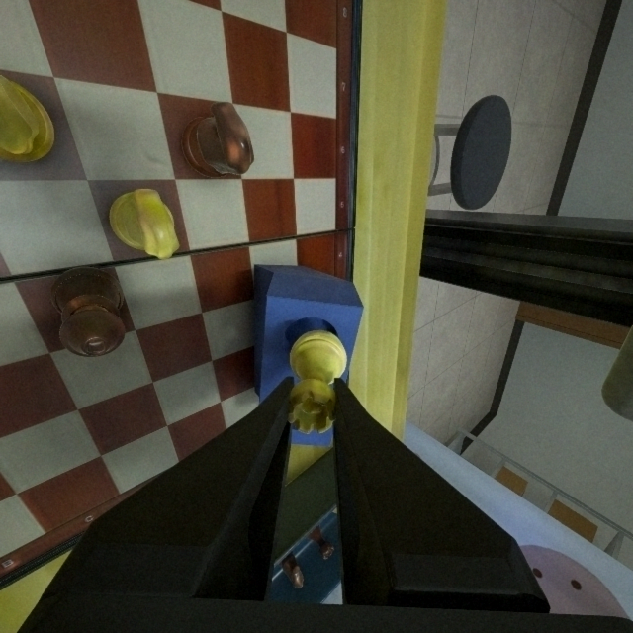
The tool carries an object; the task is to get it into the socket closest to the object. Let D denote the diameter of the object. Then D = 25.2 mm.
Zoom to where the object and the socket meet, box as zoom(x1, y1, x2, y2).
zoom(210, 260, 420, 470)
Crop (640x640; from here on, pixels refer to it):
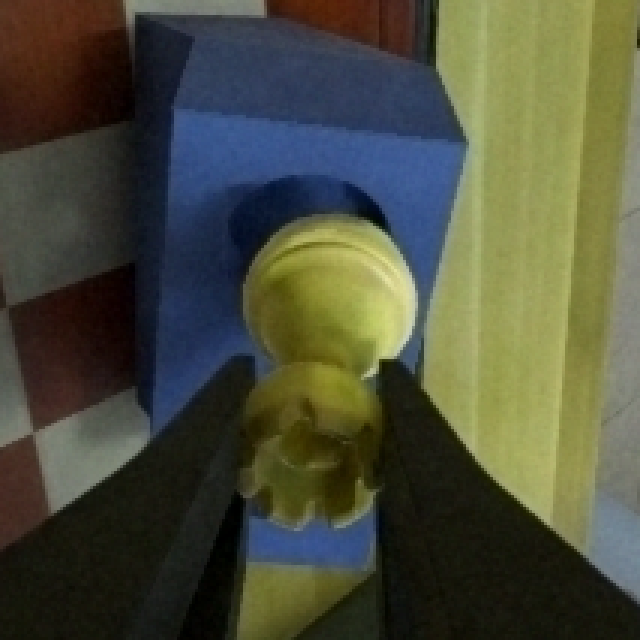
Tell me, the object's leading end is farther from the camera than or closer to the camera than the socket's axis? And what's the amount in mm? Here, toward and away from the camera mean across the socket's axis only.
Closer, 2.1 mm
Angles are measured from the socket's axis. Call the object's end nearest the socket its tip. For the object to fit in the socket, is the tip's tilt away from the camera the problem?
Yes
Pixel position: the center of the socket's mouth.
[307, 250]
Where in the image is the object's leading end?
[332, 280]
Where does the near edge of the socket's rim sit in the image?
[303, 174]
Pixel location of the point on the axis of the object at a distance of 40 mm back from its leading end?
[309, 462]
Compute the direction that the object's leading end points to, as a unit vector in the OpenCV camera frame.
[0.07, -0.38, 0.92]
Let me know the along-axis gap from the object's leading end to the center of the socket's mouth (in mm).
12.2 mm
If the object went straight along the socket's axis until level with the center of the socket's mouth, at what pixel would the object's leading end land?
[329, 238]
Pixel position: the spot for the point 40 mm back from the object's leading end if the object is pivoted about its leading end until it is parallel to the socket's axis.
[346, 483]
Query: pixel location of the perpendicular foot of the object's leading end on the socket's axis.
[308, 292]
